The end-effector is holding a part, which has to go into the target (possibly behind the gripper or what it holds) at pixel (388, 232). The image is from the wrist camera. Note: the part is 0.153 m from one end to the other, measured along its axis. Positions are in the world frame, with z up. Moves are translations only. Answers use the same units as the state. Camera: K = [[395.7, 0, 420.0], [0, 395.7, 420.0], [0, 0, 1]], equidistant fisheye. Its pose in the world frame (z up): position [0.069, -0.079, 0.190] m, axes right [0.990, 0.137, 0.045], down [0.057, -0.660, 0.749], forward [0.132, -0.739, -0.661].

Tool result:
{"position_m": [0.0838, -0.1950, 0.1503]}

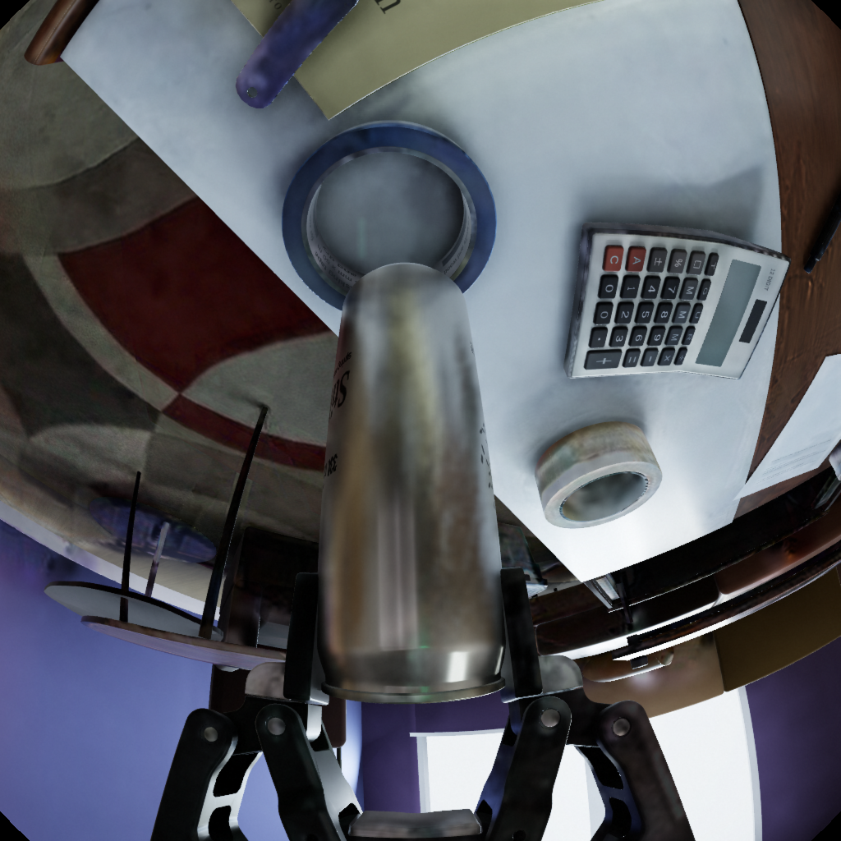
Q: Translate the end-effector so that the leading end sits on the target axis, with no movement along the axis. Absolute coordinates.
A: [0.0732, -0.1640, 0.1503]
